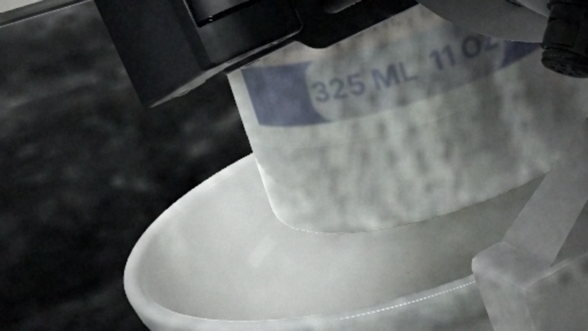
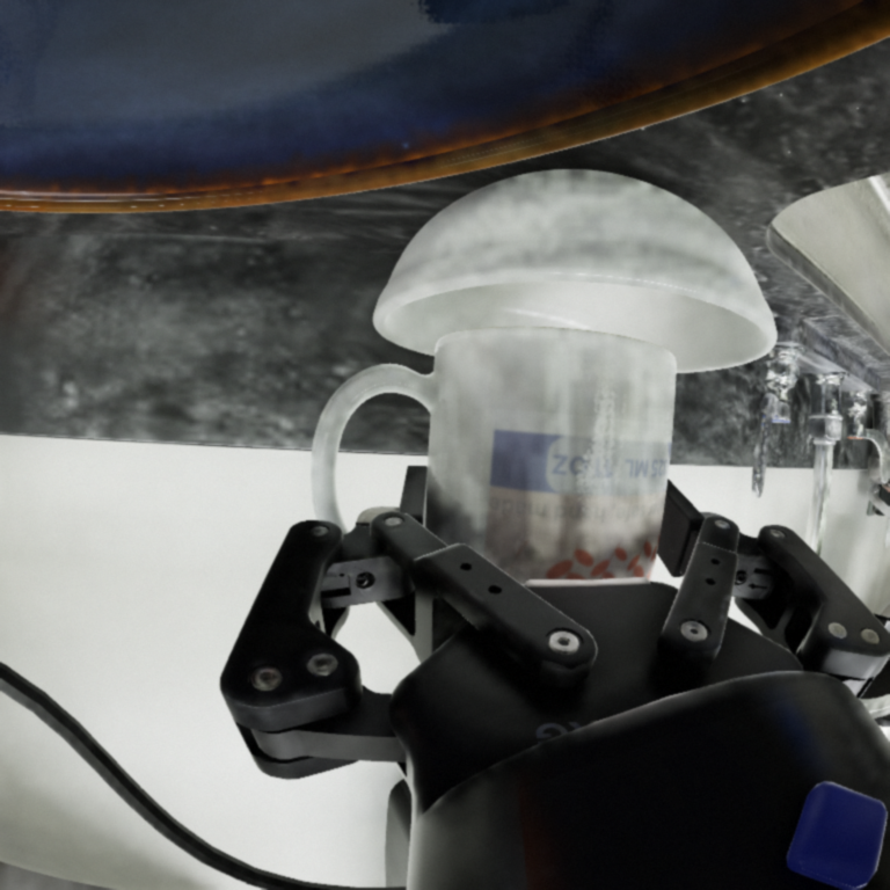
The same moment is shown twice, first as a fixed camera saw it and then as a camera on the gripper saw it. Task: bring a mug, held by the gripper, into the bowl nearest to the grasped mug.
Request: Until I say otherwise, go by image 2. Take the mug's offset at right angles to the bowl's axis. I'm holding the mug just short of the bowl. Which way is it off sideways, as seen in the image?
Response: Left.
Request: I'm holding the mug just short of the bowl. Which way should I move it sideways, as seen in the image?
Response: Right.
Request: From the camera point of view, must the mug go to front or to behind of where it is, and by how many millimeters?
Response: To behind, 8.1 mm
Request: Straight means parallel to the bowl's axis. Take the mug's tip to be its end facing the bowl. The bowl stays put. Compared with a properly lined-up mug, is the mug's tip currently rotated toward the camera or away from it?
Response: The tip is rotated 2° toward the camera.
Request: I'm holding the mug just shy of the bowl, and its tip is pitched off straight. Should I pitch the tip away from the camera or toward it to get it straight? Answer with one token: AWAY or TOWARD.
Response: AWAY
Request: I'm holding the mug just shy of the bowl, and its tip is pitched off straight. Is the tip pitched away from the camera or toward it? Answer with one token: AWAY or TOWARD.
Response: TOWARD
